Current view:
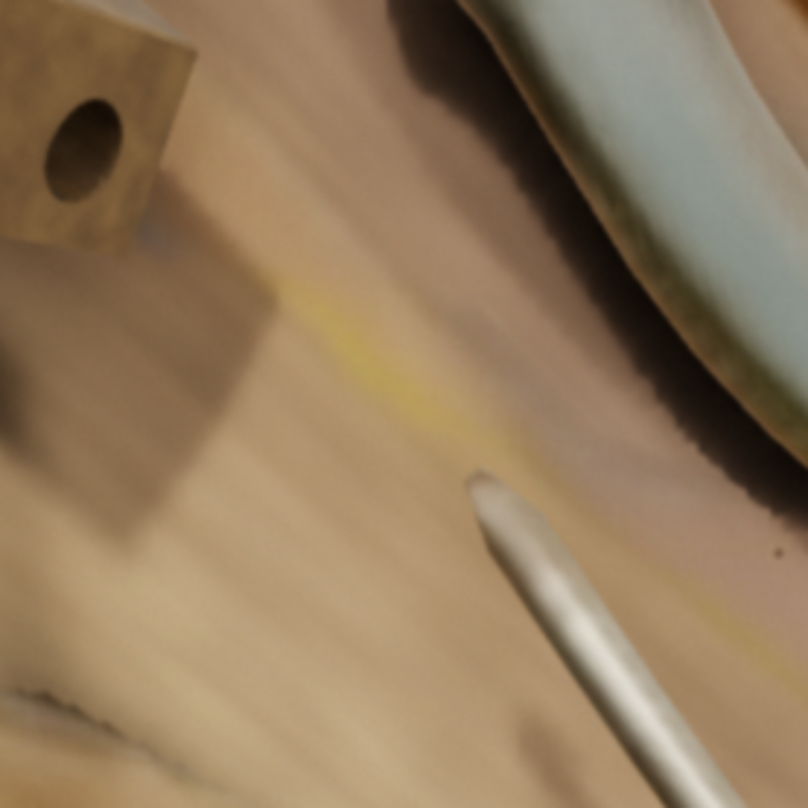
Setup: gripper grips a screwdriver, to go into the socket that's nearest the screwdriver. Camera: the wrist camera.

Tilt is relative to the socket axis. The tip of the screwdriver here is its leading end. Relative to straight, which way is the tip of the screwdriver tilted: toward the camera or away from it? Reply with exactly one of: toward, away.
away
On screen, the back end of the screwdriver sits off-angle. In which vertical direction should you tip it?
Up
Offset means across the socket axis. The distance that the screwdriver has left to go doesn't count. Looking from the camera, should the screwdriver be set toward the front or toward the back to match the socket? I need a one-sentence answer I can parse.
It should be set toward the front.
